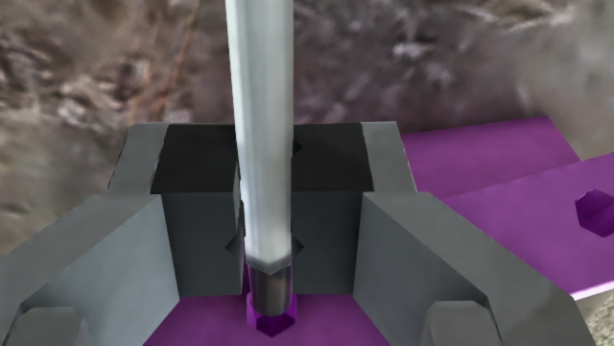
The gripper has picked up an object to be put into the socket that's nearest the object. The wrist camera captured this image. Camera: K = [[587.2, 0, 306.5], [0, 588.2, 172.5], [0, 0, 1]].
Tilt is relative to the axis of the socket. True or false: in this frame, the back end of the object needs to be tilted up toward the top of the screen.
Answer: False
